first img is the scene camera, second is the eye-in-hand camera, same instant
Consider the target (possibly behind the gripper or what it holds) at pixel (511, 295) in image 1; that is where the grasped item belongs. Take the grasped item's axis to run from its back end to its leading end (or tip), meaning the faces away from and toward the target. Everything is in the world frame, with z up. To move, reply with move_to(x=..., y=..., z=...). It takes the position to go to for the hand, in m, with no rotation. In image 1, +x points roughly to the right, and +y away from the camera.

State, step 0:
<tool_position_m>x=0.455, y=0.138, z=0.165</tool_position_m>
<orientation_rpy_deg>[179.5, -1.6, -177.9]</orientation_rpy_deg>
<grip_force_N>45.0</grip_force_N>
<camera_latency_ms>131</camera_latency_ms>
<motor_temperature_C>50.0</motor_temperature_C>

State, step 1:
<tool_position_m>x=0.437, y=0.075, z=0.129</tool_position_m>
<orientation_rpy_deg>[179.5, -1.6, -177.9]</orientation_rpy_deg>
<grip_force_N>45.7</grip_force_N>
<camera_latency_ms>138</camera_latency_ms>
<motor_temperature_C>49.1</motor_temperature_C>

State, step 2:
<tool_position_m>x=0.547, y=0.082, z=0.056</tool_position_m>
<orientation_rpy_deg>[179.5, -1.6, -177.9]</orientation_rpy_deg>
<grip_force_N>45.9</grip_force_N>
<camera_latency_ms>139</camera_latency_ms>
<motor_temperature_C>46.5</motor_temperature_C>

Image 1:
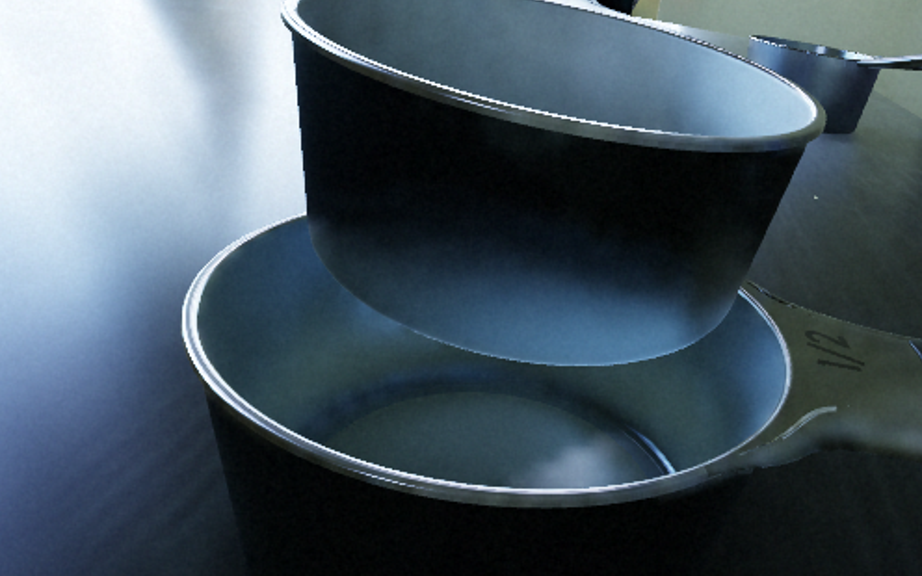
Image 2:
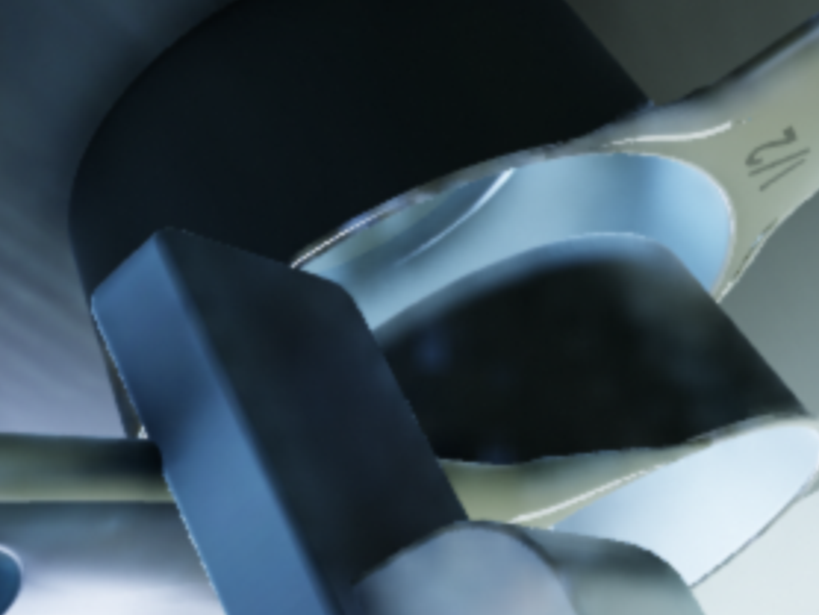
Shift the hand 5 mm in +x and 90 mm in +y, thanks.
move_to(x=0.552, y=0.172, z=0.056)

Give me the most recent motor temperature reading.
46.5 C

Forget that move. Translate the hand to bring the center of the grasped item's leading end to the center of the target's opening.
move_to(x=0.545, y=0.077, z=0.051)
